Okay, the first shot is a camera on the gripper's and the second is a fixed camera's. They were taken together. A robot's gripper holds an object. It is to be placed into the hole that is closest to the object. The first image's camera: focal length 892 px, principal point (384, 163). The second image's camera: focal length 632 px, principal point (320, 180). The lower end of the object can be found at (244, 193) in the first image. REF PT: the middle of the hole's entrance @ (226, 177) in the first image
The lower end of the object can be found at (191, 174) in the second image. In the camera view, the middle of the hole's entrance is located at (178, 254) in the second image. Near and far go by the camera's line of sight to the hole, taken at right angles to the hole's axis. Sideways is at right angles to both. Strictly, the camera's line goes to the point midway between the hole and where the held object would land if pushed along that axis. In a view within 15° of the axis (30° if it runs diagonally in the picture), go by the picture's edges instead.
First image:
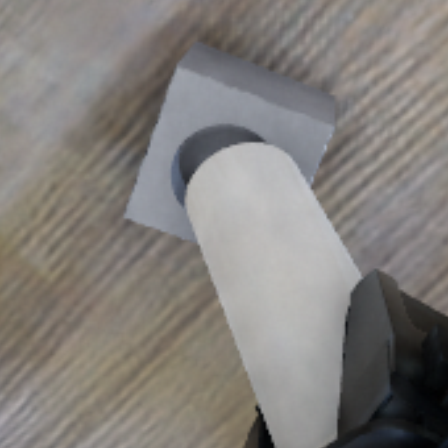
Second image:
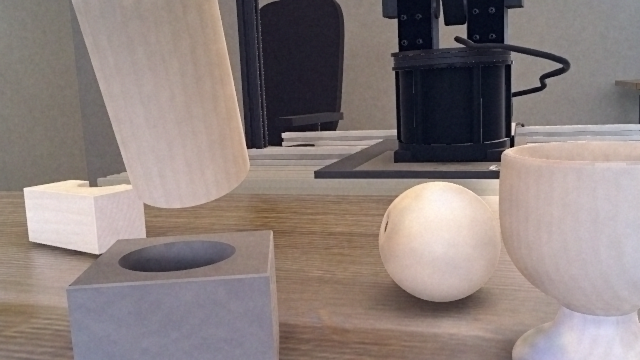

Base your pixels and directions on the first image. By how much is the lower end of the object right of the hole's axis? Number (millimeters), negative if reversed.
+5.8
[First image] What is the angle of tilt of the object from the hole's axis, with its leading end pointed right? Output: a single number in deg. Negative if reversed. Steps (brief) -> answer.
Leading end at (244, 193)
50 mm back along its center line: (304, 320)
If it were straight, that would be at (218, 280)
The difference has a component of 96.0 px right
At about 4.83 px/mm, that's 96.0 / 4.83 = 19.9 mm
Its rear end leans asin(19.9 / 50) = 23° that way, so its leading end points left
=> -23
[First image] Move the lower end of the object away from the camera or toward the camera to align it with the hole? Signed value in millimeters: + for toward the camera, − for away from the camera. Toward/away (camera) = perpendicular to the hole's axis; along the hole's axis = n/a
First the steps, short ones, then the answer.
The first image: leading end at (244, 193), hole at (226, 177)
The second image: leading end at (191, 174), hole at (178, 254)
Let g be the gap along the axis, d the offset away from the first image's camera, and s the offset to the right in the first image
s ≈ 5.8 mm
In the first image it looks 2.2 mm out along the axis: 0.36 g + 0.93 d - 0.03 s = 2.2
In the second image it looks 20.1 mm out along the axis: 0.97 g + 0.03 d - 0.25 s = 20.1
Solving: g = 22.4 mm, d = -6.1 mm
=> -6.1
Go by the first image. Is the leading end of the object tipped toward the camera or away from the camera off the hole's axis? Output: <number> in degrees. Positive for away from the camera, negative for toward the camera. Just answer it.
-7
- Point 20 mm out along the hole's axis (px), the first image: (217, 203)
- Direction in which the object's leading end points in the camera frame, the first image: [-0.38, -0.51, 0.77]
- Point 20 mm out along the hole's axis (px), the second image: (171, 181)
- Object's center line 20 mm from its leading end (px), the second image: (173, 104)
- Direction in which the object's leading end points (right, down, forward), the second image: [0.11, 0.83, 0.54]
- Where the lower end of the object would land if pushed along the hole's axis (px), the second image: (198, 258)
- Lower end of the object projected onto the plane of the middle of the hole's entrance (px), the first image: (252, 165)
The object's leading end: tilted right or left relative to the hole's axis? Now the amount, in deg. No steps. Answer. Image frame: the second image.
9 degrees right
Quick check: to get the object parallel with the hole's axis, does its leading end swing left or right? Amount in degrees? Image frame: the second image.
9 degrees left
